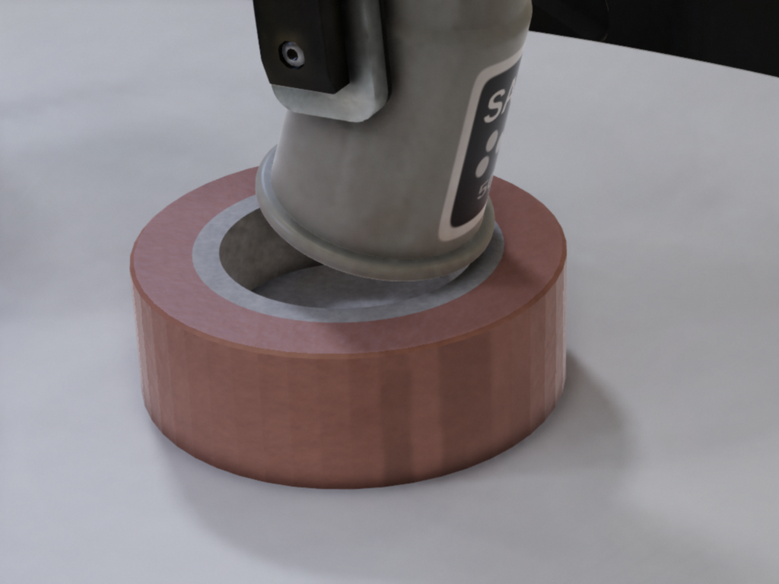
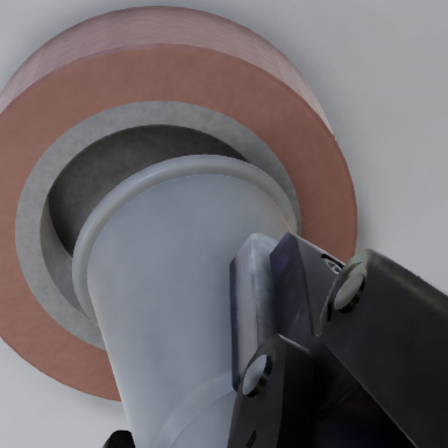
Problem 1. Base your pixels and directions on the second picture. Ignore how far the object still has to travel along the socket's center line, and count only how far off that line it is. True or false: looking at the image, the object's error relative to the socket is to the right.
True

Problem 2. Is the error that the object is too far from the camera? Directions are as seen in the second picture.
No

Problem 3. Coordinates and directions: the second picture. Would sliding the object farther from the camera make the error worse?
No

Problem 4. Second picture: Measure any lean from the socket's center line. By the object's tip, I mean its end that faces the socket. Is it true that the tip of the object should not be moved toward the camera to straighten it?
Yes

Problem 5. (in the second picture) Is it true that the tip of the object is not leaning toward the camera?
No

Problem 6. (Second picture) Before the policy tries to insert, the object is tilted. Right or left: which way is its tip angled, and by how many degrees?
Left, 13 degrees

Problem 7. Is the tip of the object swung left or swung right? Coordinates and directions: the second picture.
It's swung left.
